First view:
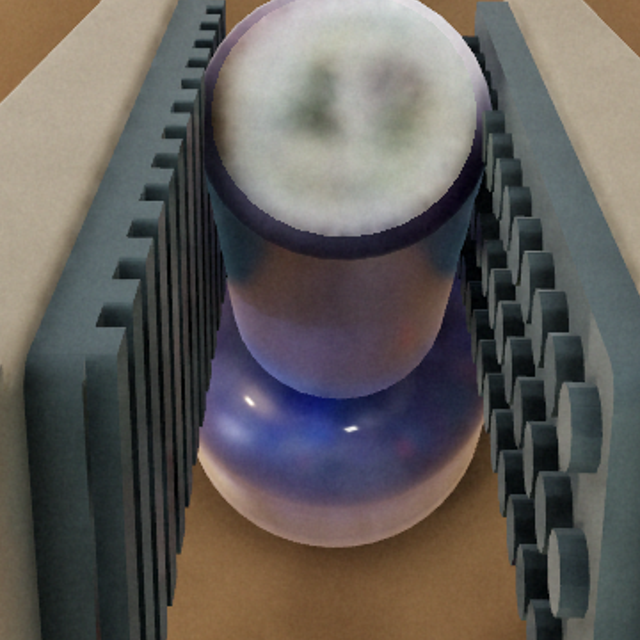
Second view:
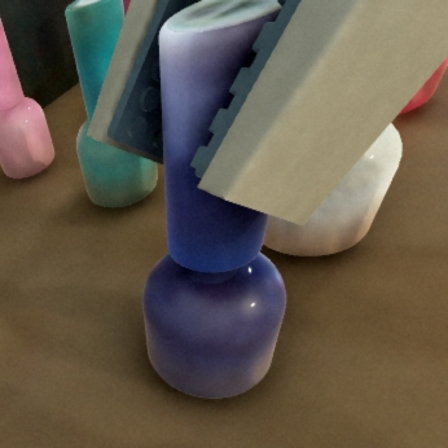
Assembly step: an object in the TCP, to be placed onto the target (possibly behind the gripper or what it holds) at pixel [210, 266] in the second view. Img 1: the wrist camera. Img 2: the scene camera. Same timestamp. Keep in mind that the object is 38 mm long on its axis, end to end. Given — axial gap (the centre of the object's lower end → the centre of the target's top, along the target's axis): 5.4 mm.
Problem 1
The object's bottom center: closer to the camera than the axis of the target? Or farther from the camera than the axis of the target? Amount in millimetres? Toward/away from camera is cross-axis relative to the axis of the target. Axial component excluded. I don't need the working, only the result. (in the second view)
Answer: Farther, 0.6 mm
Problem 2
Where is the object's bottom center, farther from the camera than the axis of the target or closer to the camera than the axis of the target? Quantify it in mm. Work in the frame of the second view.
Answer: Farther, 0.6 mm
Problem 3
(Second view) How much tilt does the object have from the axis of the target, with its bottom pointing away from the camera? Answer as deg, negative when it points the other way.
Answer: -1
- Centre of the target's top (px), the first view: (334, 311)
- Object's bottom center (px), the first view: (338, 297)
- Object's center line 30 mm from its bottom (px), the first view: (342, 160)
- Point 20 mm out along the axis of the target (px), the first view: (334, 229)
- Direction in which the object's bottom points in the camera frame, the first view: [0.01, 0.32, 0.95]
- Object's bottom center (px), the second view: (212, 244)
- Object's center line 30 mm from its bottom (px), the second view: (226, 75)
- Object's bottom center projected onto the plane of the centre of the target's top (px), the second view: (211, 264)
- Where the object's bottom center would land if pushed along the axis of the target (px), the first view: (338, 317)
